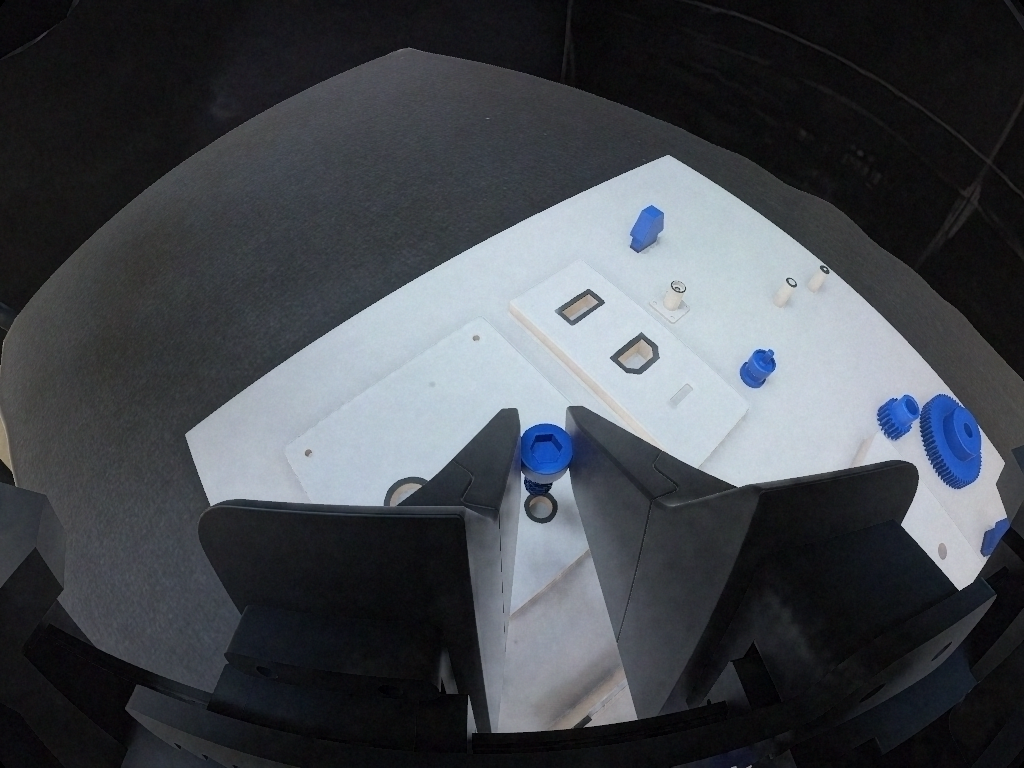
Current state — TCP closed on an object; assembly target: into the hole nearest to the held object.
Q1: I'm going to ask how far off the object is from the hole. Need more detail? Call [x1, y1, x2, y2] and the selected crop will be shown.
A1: [480, 430, 610, 560]
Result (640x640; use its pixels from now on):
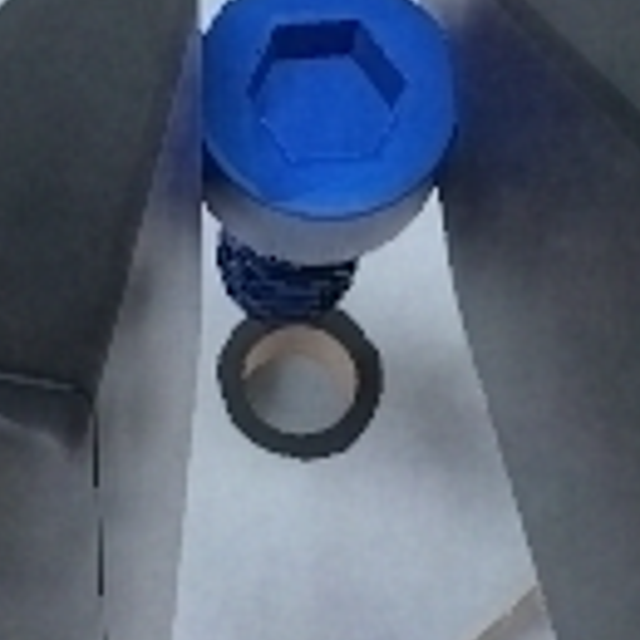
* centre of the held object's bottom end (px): [285, 259]
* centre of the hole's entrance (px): [300, 378]
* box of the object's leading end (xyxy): [216, 193, 355, 326]

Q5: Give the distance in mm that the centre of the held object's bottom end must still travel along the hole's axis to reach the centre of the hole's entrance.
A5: Can't tell exactly from nearly end-on: roughly 31 to 48 mm. A side view would help.
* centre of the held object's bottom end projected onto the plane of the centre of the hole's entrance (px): [250, 410]
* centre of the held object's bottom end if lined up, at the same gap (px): [349, 217]

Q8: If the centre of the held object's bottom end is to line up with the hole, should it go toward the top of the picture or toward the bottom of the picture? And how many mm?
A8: 3 mm up

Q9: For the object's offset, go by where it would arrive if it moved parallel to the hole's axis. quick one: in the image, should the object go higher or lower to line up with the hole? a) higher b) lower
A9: a

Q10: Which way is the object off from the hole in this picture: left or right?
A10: left

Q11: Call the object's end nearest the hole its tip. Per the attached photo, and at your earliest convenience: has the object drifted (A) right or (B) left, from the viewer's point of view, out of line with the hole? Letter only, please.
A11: B
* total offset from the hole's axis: 5 mm
